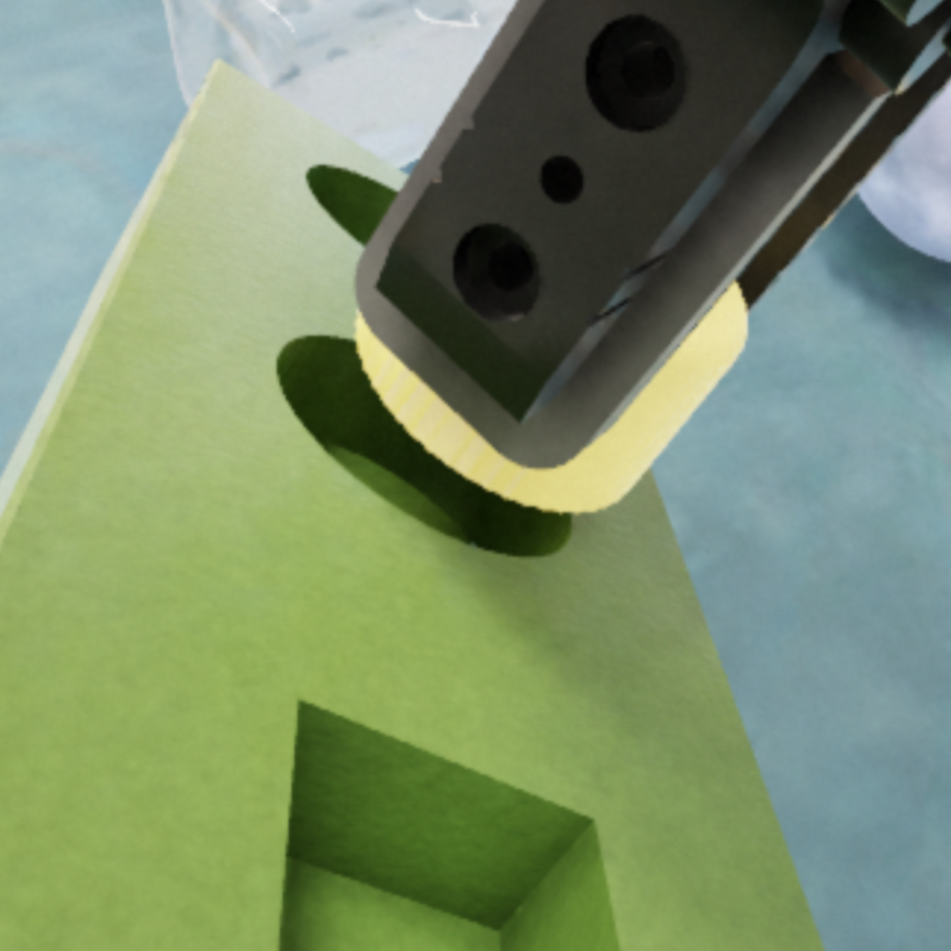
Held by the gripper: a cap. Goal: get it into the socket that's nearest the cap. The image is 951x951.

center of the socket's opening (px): (431, 441)
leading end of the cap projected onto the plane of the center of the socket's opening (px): (465, 443)
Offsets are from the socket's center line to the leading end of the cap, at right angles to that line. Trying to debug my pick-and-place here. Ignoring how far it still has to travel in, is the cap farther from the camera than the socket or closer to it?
Farther
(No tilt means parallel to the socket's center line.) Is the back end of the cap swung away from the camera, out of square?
No
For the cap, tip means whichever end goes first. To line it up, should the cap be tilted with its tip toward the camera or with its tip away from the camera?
Tilt it 12° with its tip toward the camera.
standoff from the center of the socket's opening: 6.2 mm
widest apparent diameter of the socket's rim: 346 px
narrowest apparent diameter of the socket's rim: 132 px
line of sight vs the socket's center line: 67 degrees
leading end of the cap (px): (501, 392)
